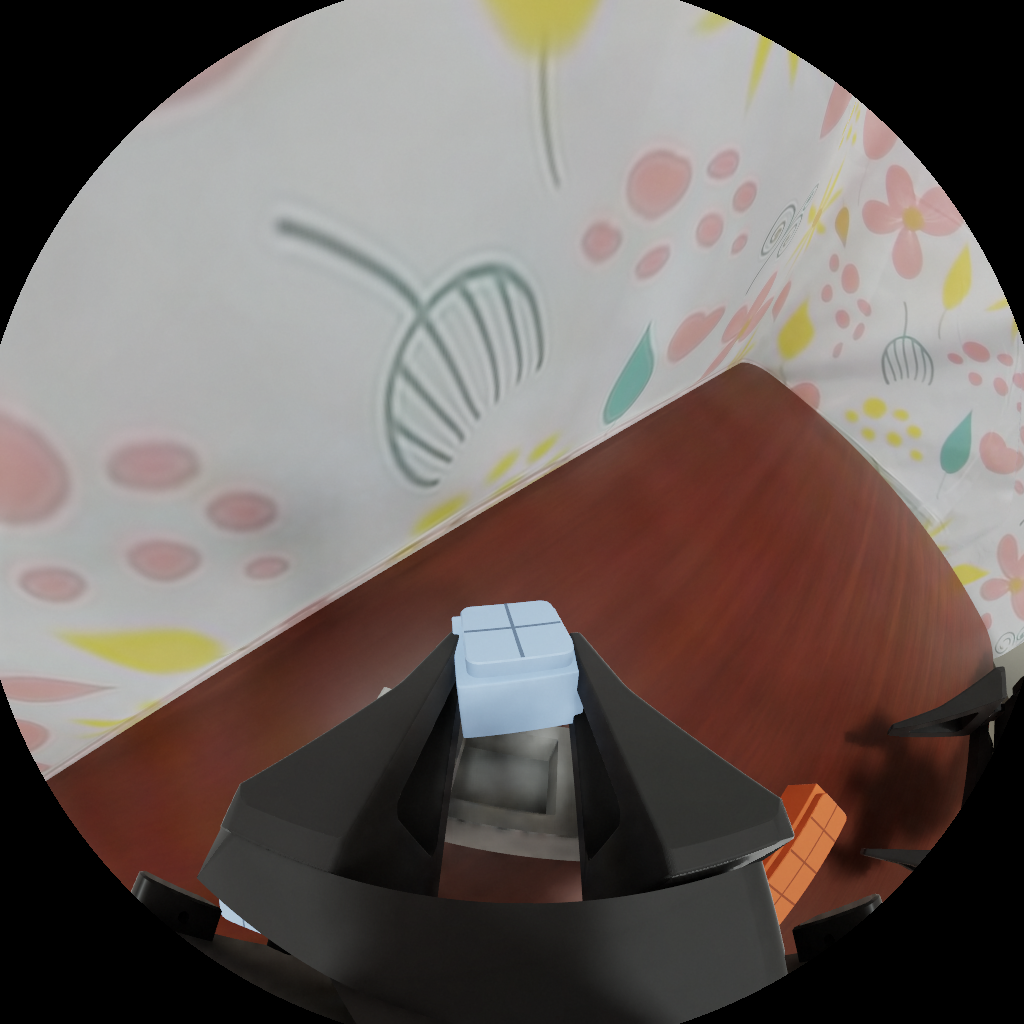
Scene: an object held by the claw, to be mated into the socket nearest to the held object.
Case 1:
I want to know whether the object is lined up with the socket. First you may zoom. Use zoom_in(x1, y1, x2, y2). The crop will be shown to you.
zoom_in(320, 570, 620, 870)
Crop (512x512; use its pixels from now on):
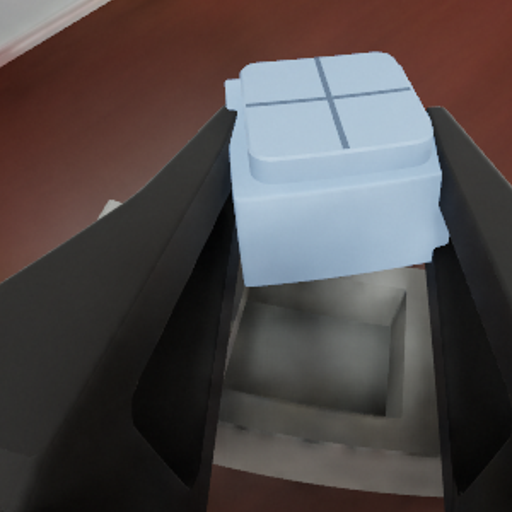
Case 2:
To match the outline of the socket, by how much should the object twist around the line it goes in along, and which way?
Clockwise, 17°.
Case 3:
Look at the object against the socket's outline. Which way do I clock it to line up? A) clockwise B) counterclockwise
A
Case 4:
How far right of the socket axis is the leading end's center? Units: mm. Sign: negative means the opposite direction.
-4.3
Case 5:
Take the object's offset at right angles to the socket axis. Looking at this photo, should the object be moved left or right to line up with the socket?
It should be moved right.
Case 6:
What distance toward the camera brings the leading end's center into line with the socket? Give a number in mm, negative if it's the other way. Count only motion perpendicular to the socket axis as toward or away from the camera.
7.9
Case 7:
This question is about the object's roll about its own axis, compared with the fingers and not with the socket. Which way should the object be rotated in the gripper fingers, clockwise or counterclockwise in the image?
Clockwise
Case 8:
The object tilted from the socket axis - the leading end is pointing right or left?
Right
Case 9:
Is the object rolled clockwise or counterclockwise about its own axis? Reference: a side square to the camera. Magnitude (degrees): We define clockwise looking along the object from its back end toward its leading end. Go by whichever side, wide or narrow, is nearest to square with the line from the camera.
10° counterclockwise
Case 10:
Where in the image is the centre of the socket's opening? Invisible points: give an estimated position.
(320, 336)
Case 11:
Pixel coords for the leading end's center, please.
(330, 209)
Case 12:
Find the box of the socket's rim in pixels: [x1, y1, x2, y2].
[215, 260, 406, 419]
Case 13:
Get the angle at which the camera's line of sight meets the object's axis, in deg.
46
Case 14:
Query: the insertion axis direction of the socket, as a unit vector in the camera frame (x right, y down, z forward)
[-0.16, 0.95, 0.28]
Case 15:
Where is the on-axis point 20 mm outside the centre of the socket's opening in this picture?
(338, 274)
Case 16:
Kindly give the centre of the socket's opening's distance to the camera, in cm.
12.9 cm
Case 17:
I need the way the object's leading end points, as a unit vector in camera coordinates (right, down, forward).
[0.01, 0.96, 0.28]
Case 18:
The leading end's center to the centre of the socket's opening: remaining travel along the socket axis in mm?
27.6 mm
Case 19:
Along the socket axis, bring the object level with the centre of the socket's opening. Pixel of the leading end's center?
(306, 301)
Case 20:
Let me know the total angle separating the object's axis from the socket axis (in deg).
10
